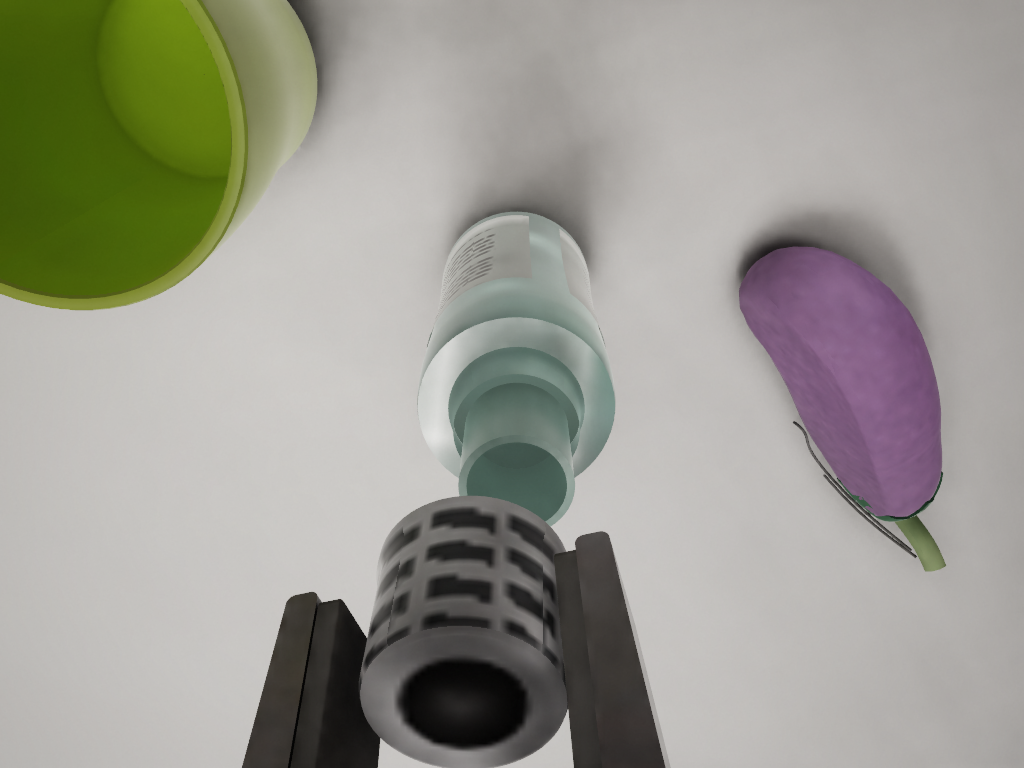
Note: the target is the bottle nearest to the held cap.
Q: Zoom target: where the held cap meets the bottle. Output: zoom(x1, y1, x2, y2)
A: zoom(280, 350, 680, 750)
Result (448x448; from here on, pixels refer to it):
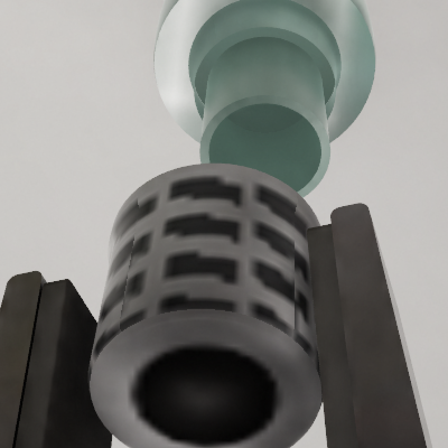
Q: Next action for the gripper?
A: Tilt the held cap's tail end 5 deg toward the camera, pivoting on its leading end. Move the held cap 6.2 mm right. Then guide it straight on.
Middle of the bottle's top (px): (265, 153)
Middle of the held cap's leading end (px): (217, 249)
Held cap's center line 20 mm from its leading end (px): (207, 374)
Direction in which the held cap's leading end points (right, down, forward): [0.02, -0.49, 0.87]
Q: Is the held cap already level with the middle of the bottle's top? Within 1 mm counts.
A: No
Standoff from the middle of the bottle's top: 25.7 mm
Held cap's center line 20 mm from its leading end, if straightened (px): (209, 362)
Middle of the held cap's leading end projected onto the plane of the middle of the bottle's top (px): (224, 146)
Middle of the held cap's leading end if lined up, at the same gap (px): (265, 257)
